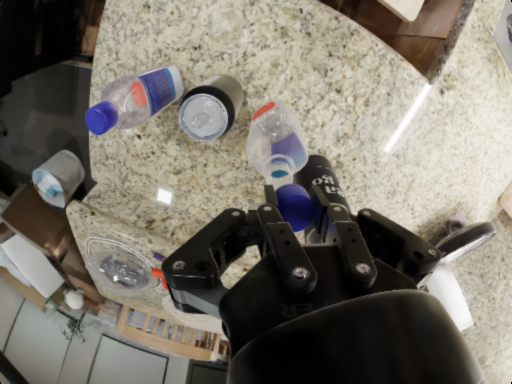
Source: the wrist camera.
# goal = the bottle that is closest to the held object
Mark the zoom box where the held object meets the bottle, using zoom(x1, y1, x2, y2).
zoom(230, 150, 330, 250)
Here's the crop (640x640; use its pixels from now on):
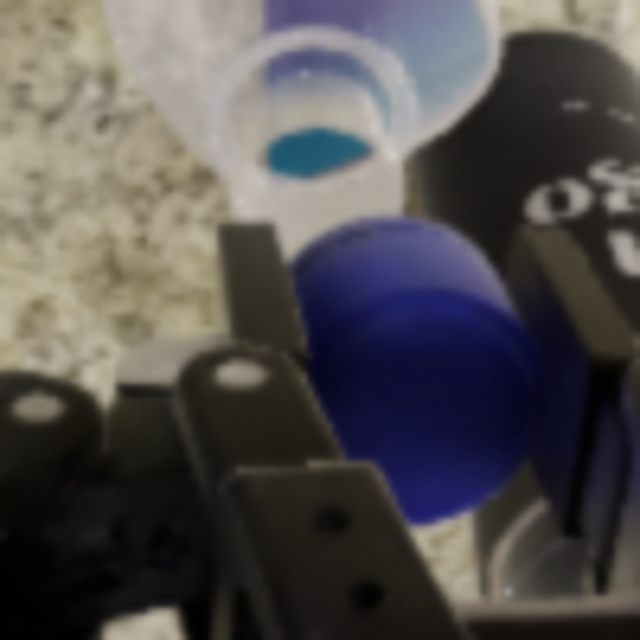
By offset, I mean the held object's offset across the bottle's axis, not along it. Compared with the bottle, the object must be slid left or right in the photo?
Left
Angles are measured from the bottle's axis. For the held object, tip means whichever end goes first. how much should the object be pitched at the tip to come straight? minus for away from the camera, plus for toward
+14°
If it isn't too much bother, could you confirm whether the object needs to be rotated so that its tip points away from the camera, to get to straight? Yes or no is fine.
No
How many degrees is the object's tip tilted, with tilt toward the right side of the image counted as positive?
-6°
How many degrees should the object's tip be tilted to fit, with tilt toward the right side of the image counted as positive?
6°
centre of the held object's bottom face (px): (383, 330)
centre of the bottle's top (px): (317, 192)
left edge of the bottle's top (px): (228, 201)
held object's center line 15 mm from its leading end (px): (405, 387)
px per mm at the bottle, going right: 7.0
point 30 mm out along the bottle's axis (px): (326, 328)
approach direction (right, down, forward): [0.05, -0.61, 0.79]
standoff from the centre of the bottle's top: 33 mm
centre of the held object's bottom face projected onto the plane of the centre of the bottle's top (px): (365, 177)
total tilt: 15 degrees
